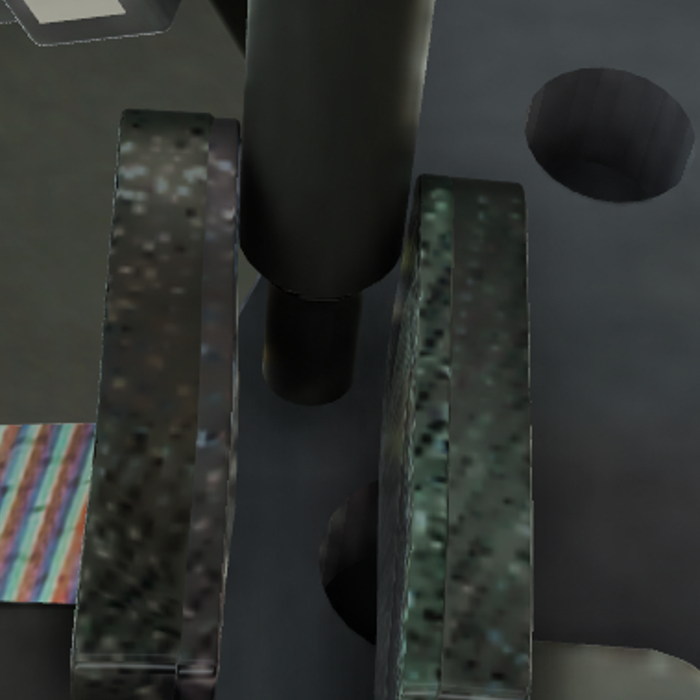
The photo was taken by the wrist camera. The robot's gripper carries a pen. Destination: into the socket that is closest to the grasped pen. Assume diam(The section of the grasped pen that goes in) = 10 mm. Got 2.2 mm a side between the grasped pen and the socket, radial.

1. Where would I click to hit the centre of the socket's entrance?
(421, 562)
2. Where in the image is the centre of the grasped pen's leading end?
(308, 371)
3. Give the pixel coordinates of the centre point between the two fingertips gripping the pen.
(308, 220)
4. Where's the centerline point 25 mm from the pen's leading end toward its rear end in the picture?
(335, 82)
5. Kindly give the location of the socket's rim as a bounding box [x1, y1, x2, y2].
[318, 473, 522, 657]
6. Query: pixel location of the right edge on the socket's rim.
(522, 579)
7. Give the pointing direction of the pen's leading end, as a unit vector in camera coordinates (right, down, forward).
[-0.12, 0.68, 0.72]
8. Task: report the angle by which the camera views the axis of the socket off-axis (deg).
27.1°
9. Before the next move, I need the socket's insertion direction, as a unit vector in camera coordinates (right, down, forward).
[-0.13, 0.55, 0.82]
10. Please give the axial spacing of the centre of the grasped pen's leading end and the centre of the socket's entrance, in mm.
14.1 mm
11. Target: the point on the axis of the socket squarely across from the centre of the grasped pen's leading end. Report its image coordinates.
(444, 465)
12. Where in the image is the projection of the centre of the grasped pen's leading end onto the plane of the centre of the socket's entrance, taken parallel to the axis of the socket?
(297, 474)
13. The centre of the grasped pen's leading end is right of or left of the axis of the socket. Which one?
Left
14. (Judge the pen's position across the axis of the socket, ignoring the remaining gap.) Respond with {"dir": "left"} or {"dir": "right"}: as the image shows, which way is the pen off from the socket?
{"dir": "left"}
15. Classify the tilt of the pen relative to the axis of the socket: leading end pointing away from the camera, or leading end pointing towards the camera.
Towards
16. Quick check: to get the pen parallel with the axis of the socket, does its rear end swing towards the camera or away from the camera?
Towards
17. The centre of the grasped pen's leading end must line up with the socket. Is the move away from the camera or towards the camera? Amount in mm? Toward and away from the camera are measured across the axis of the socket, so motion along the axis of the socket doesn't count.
Towards, 5.3 mm
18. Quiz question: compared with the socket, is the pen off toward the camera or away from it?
Away from it
